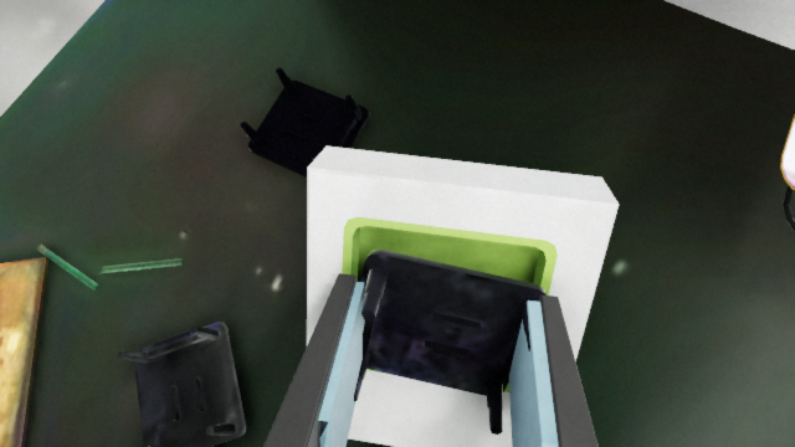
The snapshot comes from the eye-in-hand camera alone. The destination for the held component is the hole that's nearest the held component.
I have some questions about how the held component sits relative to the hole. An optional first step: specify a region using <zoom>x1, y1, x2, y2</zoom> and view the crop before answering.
<zoom>240, 107, 580, 447</zoom>
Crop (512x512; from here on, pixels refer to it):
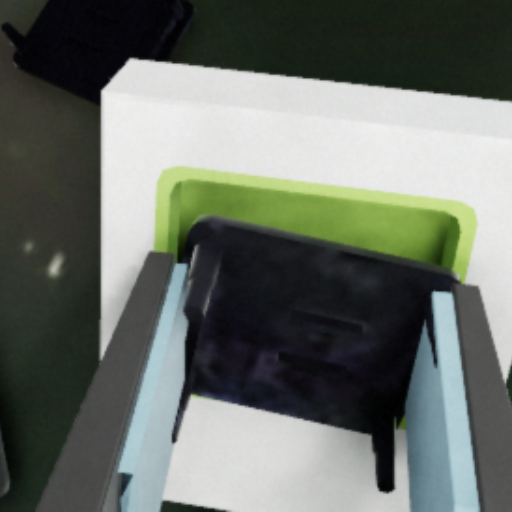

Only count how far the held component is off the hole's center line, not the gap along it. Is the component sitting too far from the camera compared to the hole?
Yes

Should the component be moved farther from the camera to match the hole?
No

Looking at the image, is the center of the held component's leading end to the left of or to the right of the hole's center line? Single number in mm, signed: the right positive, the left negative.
0.6

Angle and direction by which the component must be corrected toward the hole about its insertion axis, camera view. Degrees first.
8° counterclockwise

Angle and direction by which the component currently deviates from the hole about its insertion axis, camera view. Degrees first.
8° clockwise

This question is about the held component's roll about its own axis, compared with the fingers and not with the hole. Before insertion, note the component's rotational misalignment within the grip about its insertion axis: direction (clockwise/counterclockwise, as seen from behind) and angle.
Clockwise, 9°

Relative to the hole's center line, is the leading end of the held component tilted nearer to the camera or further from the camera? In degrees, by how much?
8 degrees nearer
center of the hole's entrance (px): [300, 305]
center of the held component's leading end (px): [301, 327]
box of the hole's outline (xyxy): [160, 176, 465, 422]
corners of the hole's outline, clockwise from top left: [170, 176], [465, 213], [418, 422], [160, 383]
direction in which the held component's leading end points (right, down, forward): [0.11, -0.54, 0.84]
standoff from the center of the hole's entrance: 5.2 mm
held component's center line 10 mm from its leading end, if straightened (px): [298, 363]
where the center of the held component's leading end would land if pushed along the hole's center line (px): [303, 309]
